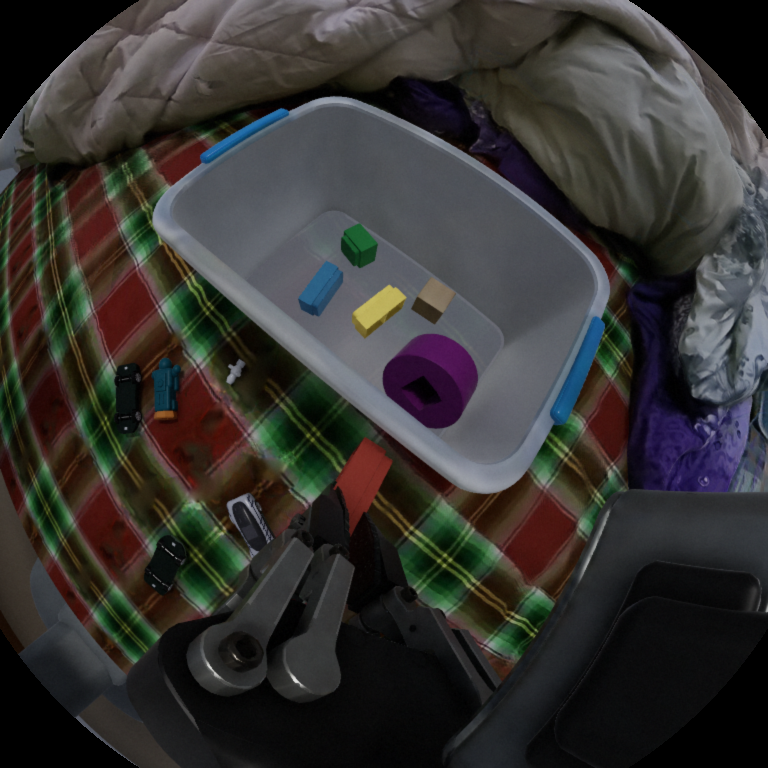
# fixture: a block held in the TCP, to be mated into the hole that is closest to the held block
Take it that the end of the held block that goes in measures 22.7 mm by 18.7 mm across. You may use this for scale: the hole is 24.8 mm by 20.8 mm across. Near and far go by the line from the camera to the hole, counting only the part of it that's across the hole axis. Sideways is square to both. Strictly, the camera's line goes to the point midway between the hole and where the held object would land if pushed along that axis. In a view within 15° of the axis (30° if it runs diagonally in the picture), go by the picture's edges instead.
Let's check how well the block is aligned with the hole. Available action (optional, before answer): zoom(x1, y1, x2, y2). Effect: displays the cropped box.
zoom(290, 320, 510, 540)
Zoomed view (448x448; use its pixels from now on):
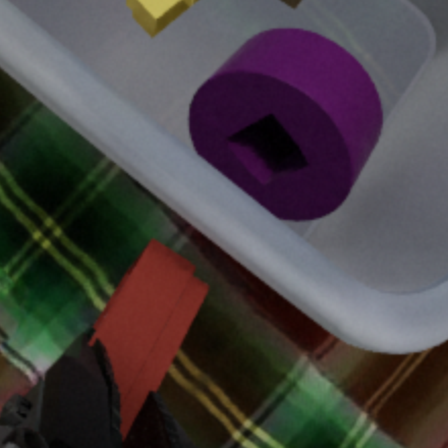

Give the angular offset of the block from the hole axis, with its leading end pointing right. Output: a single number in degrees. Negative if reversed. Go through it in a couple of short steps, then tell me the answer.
Leading end at [168, 275]
30 mm back along its center line: [115, 369]
If it were straight, that would be at [100, 359]
The difference has a component of 17.7 px right
At about 4.21 px/mm, that's 17.7 / 4.21 = 4.2 mm
Its tail end leans asin(4.2 / 30) = 8° that way, so its leading end points left
So: -8

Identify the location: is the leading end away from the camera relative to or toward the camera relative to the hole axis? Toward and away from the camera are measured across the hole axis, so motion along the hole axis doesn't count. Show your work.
Leading end at [168, 275], hole at [266, 151]
Gap along the axis ≈ 60.1 mm
Pushed straight in, it lands at [271, 144]
Its miss has a component of 8.7 px toward the camera
Scale that way ≈ 2.16 px/mm
Offset = 8.7 / 2.16 = 4.0 mm
So: Toward

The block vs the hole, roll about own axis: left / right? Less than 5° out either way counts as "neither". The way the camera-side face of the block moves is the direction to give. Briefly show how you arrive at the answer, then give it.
Across its leading end, its midline runs from [138, 255] to [198, 293]
Matched to the hole, that would run from [143, 252] to [193, 296]
So it's rolled about 17° left
So: Left

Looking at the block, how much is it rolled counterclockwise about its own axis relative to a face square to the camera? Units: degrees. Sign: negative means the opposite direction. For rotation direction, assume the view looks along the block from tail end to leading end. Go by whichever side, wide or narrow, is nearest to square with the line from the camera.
-7

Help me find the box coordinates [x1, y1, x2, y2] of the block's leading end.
[128, 238, 211, 303]

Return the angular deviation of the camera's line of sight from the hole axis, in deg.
46°

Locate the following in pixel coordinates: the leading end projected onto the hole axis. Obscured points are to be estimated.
[164, 281]

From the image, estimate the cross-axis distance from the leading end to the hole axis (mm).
4.0 mm
